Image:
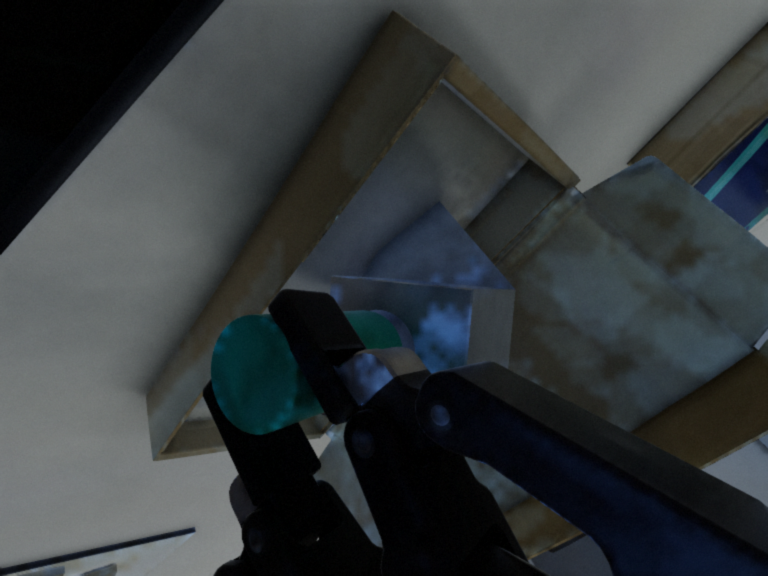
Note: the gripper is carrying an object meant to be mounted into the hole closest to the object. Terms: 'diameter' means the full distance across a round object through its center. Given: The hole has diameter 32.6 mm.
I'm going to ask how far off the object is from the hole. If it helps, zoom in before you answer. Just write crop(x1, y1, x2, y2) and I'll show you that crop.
crop(190, 200, 520, 530)
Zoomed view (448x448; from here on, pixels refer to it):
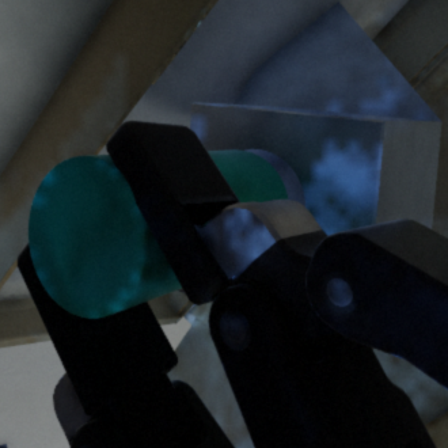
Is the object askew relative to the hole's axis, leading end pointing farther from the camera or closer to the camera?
farther
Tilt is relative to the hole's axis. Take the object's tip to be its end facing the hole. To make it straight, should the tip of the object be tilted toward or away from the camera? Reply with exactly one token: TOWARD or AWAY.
TOWARD
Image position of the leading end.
[239, 204]
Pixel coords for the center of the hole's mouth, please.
[256, 203]
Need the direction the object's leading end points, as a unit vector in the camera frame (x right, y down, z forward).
[0.47, 0.02, 0.88]
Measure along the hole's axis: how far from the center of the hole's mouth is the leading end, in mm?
8 mm
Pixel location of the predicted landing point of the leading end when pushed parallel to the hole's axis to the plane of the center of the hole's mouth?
[255, 201]
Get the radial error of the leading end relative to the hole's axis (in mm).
1
